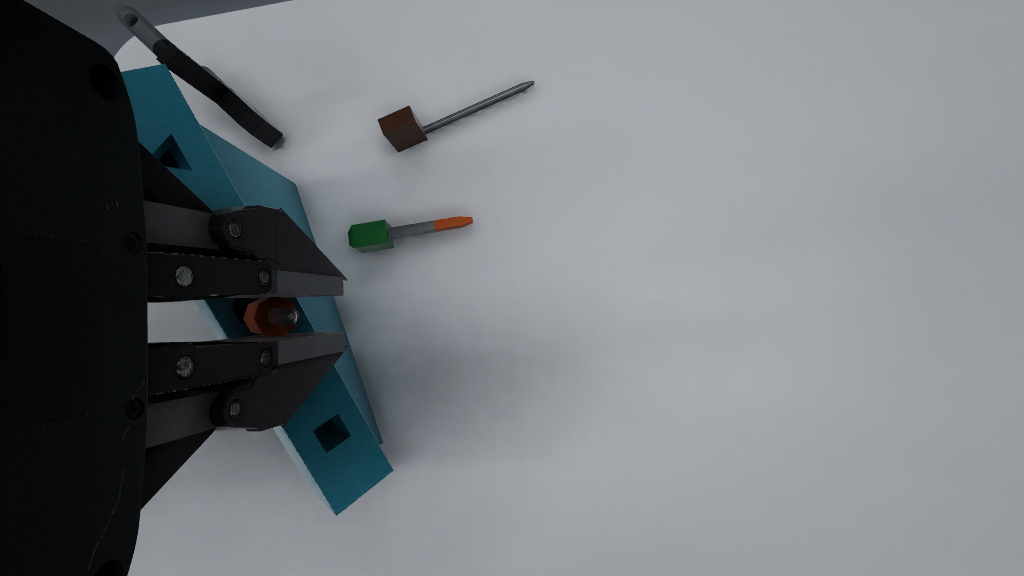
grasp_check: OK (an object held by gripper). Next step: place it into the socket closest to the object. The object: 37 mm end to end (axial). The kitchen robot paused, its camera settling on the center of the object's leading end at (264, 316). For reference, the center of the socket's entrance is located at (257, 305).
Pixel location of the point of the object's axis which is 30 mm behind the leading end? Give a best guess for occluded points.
(286, 316)
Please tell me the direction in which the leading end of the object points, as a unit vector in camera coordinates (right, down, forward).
[-0.61, 0.05, 0.79]
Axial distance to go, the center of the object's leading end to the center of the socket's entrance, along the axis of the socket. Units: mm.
Can't tell exactly from nearly end-on: probably 0 to 11 mm. A side view would settle it.
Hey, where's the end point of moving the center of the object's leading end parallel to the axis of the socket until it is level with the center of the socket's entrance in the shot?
(263, 316)
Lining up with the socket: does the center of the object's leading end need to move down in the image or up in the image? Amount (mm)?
Up, 3.8 mm
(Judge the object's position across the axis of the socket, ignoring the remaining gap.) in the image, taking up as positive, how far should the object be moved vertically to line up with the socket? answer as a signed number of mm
+3.8 mm
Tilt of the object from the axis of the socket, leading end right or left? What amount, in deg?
0 degrees
